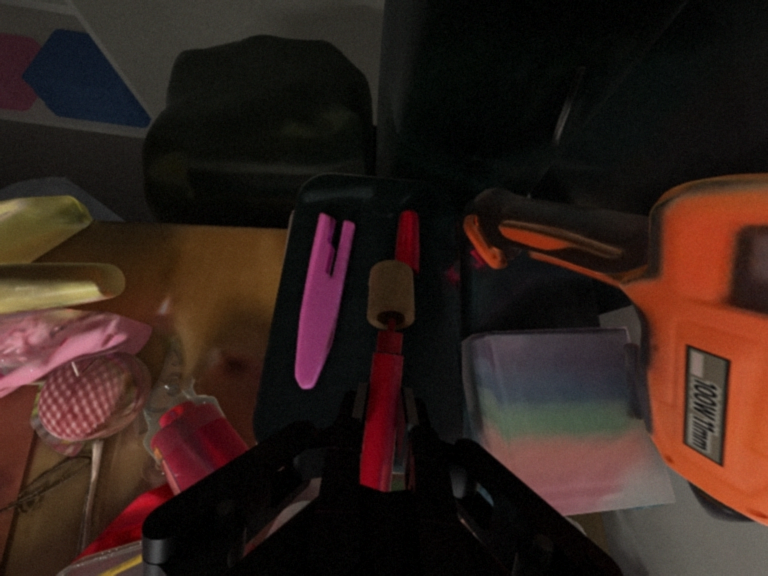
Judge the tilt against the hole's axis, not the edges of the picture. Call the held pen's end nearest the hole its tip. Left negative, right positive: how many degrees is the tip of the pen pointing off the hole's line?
5.0°

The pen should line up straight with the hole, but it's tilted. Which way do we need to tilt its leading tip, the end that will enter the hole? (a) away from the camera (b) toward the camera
a

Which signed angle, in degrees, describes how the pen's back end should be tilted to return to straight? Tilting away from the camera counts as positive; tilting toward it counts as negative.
-25.0°
